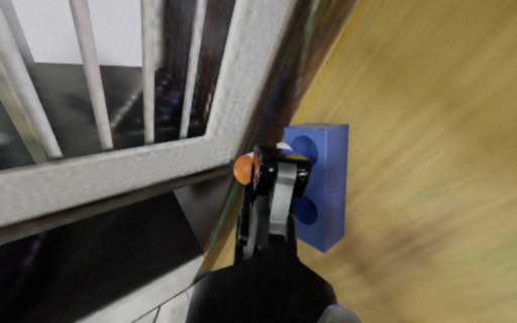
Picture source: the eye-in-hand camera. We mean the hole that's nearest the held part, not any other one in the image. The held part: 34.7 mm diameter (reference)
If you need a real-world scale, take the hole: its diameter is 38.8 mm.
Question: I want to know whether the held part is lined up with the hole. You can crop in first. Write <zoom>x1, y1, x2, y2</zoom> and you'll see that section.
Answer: <zoom>210, 100, 340, 230</zoom>
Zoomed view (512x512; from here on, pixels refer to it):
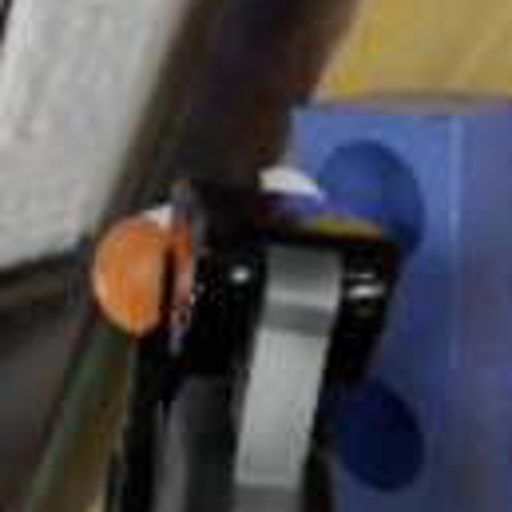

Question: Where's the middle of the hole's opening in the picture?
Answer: [367, 206]

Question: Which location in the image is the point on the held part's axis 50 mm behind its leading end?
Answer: [138, 278]

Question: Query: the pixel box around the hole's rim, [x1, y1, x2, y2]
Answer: [316, 139, 425, 271]

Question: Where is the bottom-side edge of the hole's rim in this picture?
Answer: [388, 270]

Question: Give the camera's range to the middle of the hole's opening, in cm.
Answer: 24.4 cm

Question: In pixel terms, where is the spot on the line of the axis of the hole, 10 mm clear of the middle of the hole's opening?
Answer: [345, 214]

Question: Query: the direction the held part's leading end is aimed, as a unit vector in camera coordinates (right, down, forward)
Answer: [0.80, -0.24, 0.55]

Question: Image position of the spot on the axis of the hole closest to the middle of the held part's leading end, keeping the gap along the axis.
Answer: [302, 227]

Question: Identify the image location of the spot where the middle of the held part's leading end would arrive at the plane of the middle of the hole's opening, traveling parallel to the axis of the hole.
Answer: [356, 209]

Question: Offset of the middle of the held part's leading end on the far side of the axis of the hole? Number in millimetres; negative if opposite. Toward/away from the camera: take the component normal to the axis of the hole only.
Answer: +4

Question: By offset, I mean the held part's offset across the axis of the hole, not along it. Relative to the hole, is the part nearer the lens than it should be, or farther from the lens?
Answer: Farther

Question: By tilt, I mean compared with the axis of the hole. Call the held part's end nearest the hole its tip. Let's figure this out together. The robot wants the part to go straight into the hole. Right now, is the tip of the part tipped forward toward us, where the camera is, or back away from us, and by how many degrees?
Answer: Forward toward us, 4 degrees.
